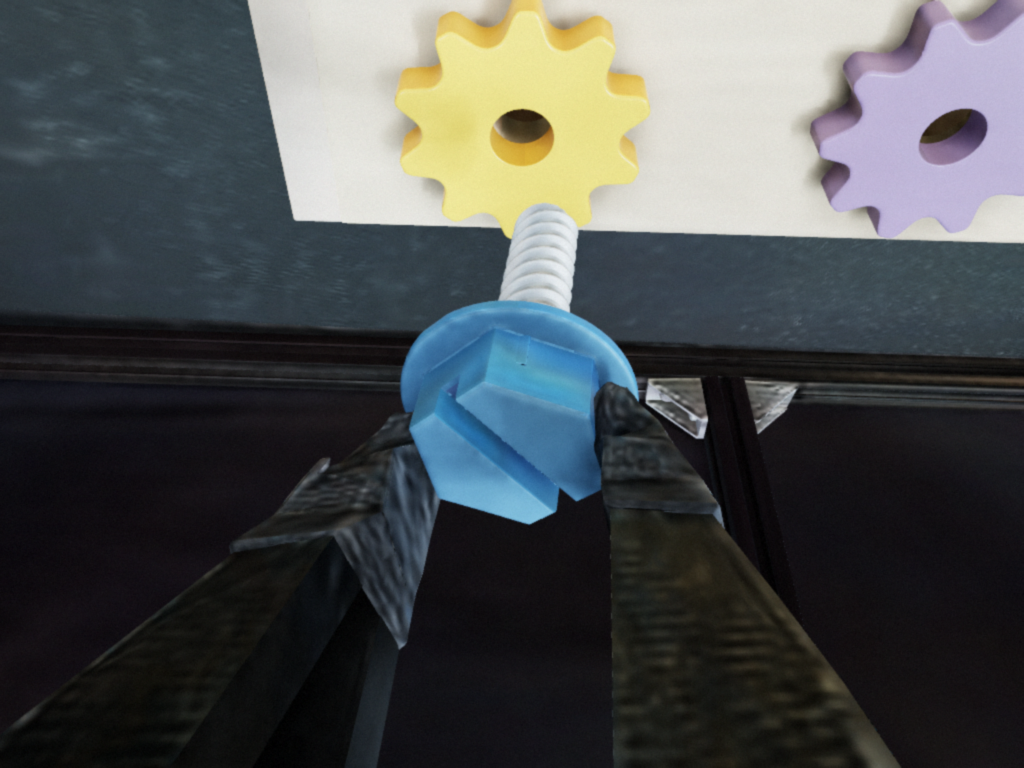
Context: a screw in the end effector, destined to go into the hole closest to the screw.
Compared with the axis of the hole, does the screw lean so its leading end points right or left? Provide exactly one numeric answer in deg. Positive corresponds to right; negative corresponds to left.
+6

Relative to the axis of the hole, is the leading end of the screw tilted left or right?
Right

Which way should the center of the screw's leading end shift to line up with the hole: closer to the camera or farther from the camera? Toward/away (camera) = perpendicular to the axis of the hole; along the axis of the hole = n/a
Closer

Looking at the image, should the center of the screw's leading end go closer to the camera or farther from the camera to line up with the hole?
Closer

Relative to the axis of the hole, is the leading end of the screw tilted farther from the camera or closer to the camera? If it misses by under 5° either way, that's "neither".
Farther

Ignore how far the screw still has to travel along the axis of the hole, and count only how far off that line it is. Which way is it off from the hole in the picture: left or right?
Right

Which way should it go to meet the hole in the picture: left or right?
Left
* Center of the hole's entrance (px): [521, 138]
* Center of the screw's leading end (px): [543, 228]
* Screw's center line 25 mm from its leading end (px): [530, 307]
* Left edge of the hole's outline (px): [489, 139]
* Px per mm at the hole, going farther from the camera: 4.2
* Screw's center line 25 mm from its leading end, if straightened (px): [545, 321]
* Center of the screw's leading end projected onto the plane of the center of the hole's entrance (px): [541, 143]
